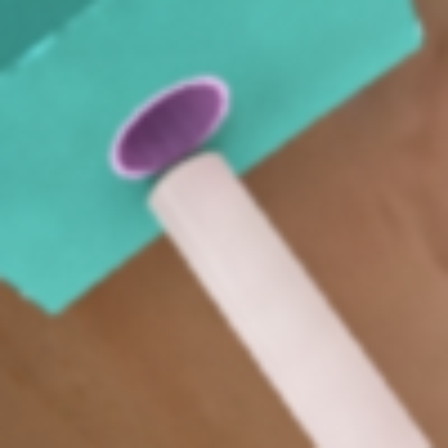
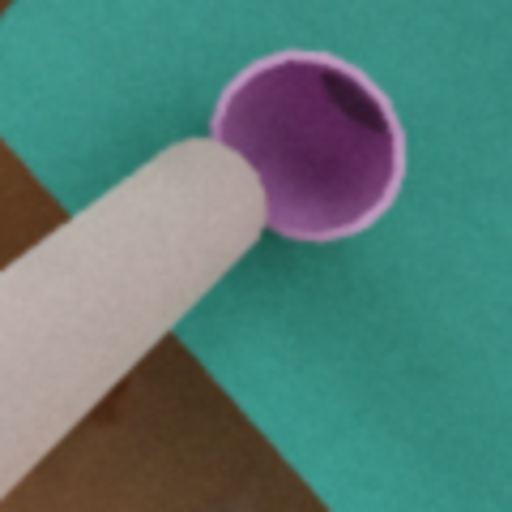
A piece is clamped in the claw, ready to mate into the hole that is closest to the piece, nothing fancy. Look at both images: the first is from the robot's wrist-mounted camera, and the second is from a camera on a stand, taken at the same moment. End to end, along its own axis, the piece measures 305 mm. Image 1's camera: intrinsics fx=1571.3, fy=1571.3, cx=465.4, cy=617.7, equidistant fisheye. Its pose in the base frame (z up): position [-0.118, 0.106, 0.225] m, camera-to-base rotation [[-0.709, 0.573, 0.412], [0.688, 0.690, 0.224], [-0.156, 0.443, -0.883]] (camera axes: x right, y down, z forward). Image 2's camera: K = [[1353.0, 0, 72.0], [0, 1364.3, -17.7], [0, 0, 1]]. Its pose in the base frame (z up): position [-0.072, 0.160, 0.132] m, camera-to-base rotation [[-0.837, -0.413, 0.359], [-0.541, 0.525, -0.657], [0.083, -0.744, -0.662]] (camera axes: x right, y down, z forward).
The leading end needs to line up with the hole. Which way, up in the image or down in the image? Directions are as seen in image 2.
Up
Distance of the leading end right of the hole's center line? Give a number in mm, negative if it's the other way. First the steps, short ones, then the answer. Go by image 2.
Leading end at (207, 198), hole at (304, 147)
Gap along the axis ≈ 2.7 mm
Pushed straight in, it lands at (220, 187)
Its miss has a component of 84.3 px left
Scale that way ≈ 11.24 px/mm
Offset = 84.3 / 11.24 = 7.5 mm
Final answer: -7.5
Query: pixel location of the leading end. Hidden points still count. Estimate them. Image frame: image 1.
(185, 181)
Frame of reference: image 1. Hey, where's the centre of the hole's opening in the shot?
(170, 128)
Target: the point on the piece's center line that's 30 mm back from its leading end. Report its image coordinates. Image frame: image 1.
(319, 368)
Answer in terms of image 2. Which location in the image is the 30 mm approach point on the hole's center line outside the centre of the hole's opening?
(154, 294)
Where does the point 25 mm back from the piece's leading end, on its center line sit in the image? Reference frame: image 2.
(71, 318)
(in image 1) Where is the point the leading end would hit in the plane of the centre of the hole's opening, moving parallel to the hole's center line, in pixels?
(173, 165)
